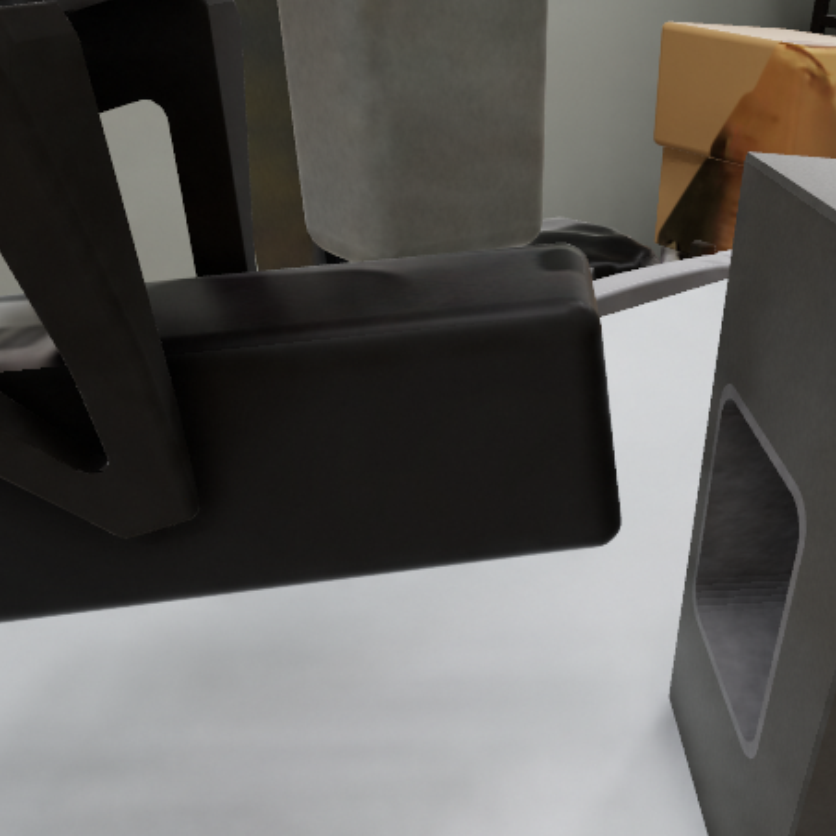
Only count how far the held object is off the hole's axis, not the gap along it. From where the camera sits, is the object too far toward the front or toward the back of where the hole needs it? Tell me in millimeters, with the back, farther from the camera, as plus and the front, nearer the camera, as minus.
+13 mm
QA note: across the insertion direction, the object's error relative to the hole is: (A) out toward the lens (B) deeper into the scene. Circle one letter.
B
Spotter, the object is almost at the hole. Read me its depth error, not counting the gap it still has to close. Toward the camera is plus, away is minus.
-13 mm
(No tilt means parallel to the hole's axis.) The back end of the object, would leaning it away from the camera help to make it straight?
No
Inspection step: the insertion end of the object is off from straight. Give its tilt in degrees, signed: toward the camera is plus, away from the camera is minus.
8°
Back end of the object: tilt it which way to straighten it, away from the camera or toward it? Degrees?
Toward the camera, 8°
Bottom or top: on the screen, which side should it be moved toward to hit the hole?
bottom
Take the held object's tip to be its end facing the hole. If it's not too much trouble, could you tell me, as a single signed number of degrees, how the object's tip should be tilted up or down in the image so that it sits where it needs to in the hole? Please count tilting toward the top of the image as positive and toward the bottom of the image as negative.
-6°
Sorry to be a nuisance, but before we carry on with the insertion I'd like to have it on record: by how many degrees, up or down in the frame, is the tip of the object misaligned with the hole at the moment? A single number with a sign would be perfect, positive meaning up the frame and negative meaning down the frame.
+6°
